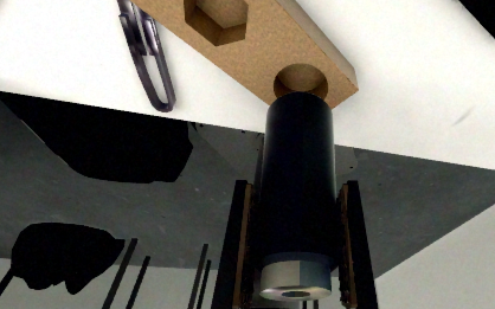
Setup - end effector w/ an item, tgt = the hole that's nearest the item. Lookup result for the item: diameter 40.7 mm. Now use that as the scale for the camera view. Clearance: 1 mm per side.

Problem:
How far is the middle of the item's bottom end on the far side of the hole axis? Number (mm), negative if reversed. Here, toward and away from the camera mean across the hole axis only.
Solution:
-13.8
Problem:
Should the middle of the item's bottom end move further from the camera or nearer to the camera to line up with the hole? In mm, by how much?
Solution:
13.8 mm further
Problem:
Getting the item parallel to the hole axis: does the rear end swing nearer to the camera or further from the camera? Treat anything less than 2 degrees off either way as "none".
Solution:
none
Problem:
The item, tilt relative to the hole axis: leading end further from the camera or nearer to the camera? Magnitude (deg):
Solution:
1 degree nearer
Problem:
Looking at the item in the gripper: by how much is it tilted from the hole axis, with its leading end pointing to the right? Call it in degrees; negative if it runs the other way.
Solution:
0
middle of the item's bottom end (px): x=300, y=116
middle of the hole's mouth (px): x=300, y=88
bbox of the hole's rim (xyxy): [273, 63, 328, 110]
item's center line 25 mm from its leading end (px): x=299, y=146
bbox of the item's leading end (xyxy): [268, 90, 331, 138]
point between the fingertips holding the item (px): x=297, y=193
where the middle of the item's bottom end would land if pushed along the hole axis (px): x=300, y=72
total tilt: 1 degree
